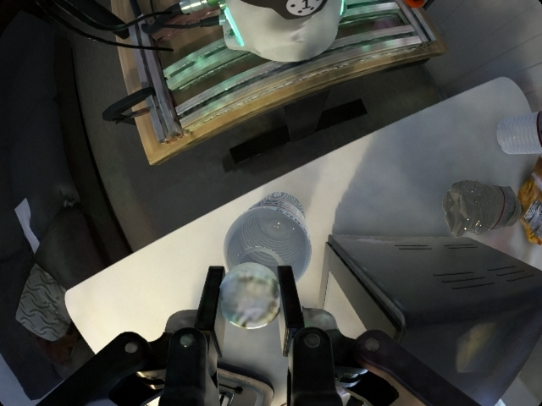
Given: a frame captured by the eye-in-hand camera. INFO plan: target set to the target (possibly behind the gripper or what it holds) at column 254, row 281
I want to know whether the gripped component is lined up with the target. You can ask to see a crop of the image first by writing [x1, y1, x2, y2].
[200, 220, 300, 320]
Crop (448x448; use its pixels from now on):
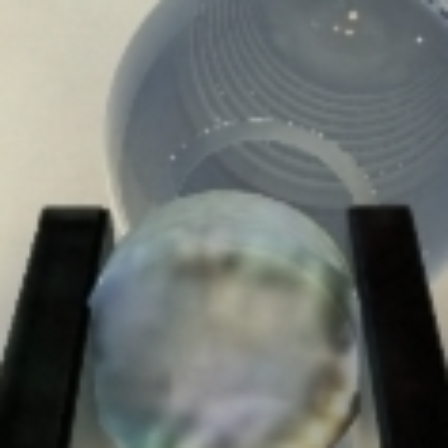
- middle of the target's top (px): x=246, y=277
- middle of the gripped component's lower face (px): x=226, y=316
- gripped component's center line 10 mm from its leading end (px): x=225, y=353
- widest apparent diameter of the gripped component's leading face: 263 px
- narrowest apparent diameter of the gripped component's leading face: 239 px
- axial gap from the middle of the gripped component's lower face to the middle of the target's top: 13.4 mm
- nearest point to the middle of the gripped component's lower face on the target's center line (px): x=224, y=334
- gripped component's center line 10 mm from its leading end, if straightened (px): x=207, y=365
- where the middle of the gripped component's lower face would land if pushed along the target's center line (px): x=248, y=260
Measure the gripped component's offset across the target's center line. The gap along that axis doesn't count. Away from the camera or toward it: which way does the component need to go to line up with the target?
away
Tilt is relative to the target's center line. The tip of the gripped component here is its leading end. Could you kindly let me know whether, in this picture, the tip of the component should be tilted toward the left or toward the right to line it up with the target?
The tip should be tilted toward the right.
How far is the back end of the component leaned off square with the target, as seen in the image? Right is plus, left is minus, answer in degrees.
7°
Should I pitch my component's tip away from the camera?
No.
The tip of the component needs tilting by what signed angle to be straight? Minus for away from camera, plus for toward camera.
+11°
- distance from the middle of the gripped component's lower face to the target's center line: 2.3 mm
